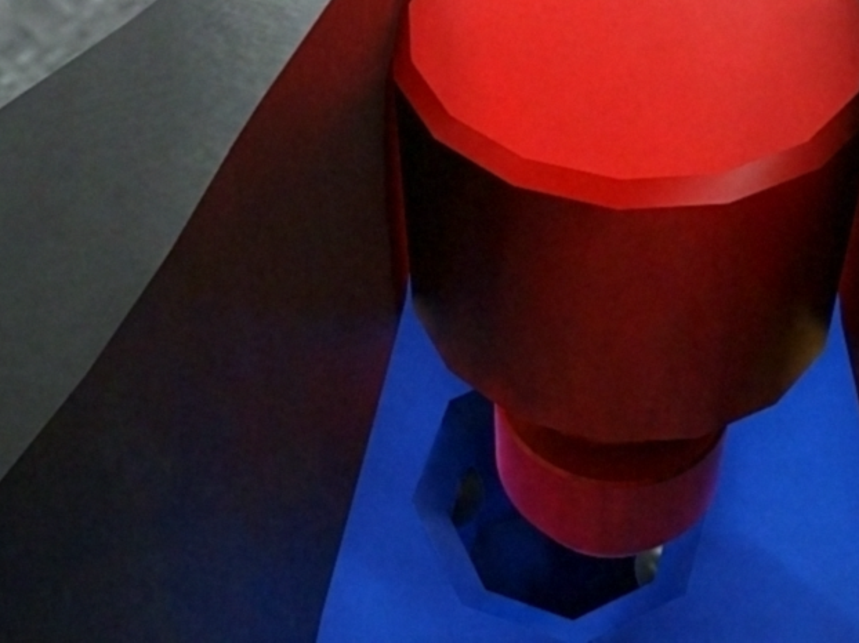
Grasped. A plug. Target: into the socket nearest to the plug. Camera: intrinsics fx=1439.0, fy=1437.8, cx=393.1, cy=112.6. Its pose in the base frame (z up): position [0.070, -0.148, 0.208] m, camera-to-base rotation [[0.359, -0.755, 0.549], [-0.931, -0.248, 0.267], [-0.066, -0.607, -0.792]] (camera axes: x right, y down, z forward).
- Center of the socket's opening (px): [562, 493]
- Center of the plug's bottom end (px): [605, 484]
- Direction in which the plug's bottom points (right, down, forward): [0.06, 0.74, 0.67]
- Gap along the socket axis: 7 mm
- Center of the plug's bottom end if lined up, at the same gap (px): [565, 454]
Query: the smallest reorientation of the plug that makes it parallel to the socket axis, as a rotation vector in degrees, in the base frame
[4, -10, 0]
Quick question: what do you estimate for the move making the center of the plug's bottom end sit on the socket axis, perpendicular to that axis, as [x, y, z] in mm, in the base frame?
[1.3, 3.5, 0.0]
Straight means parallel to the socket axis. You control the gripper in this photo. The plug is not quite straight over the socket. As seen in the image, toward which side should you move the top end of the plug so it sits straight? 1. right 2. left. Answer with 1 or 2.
1
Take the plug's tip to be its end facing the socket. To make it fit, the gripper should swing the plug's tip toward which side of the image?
Left
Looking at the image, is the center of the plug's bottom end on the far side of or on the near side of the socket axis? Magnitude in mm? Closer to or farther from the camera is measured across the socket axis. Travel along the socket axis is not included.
Near side, 2 mm
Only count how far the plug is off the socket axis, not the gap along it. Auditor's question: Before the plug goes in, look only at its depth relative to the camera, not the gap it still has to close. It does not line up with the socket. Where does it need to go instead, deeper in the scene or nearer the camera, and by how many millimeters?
Deeper in the scene, 2 mm
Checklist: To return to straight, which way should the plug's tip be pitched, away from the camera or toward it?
The tip should be pitched 10° away from the camera.
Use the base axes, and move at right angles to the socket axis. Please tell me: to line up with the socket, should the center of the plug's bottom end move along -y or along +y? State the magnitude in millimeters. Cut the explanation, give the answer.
+y, 3 mm
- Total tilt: 10°
